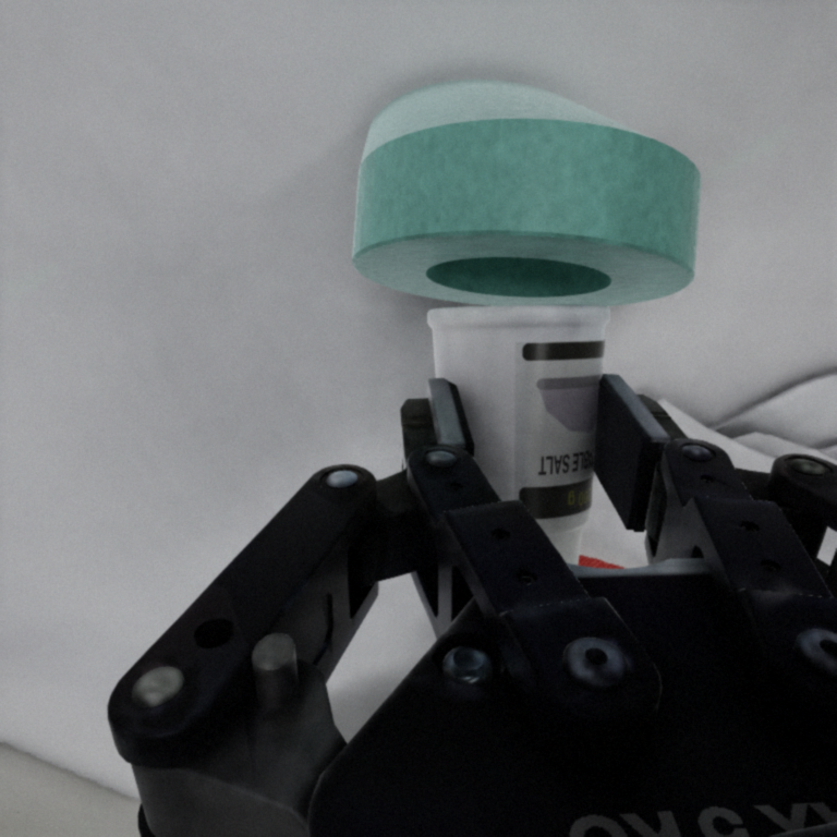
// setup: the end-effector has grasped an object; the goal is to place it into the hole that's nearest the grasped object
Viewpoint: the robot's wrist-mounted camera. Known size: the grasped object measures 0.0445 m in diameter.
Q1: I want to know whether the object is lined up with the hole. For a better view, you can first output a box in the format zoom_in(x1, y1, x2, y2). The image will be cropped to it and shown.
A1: zoom_in(330, 160, 660, 490)
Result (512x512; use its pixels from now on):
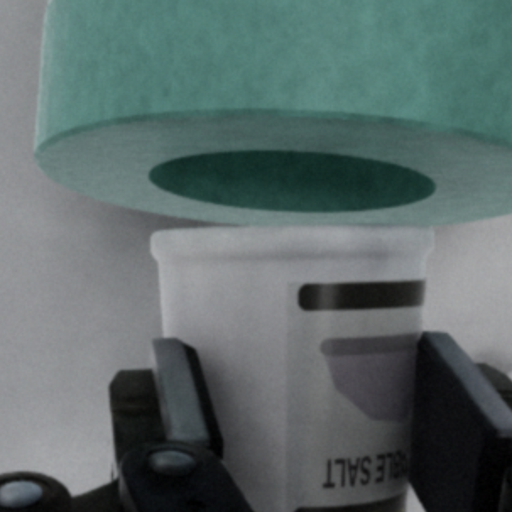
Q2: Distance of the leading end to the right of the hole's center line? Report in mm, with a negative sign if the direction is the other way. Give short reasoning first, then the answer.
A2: Leading end at [290, 226], hole at [289, 185]
Gap along the axis ≈ 6.4 mm
Pushed straight in, it lands at [293, 185]
Its miss has a component of 3.9 px right
Scale that way ≈ 6.35 px/mm
Offset = 3.9 / 6.35 = 0.6 mm
Answer: 0.6
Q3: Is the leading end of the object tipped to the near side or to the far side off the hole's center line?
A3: Near side
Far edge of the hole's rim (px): [287, 211]
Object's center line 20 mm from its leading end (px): [288, 351]
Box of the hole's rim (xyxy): [148, 150, 436, 212]
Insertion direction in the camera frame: [0.07, -1.00, 0.00]
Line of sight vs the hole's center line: 78 degrees
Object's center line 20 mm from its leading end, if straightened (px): [280, 351]
